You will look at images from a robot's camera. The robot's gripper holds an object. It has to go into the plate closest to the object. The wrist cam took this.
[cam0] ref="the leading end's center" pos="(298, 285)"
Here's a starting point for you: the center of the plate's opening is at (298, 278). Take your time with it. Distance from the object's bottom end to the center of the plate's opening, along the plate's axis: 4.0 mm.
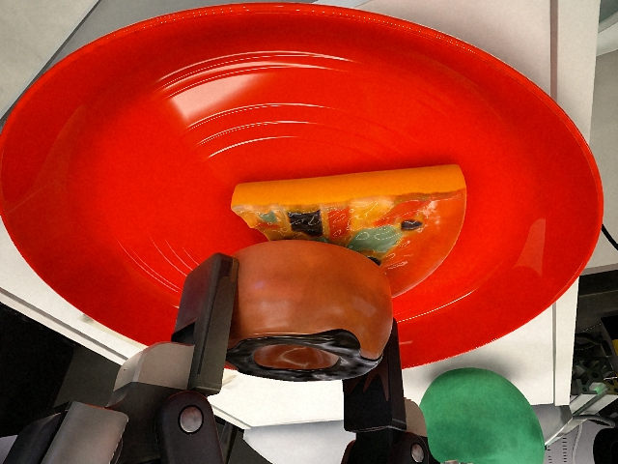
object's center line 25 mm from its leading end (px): (294, 360)
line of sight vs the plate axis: 57°
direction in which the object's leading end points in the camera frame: [0.04, -0.84, 0.55]
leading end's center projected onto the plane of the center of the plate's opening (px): (299, 275)
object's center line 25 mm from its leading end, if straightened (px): (293, 357)
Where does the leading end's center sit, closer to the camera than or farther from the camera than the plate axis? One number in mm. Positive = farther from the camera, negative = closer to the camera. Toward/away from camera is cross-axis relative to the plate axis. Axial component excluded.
-1.9
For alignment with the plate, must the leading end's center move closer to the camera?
no
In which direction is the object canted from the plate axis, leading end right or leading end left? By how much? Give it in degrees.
left, 1°
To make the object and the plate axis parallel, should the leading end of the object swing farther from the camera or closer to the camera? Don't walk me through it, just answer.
farther
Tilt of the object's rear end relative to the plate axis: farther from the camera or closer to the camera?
farther
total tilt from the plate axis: 6°
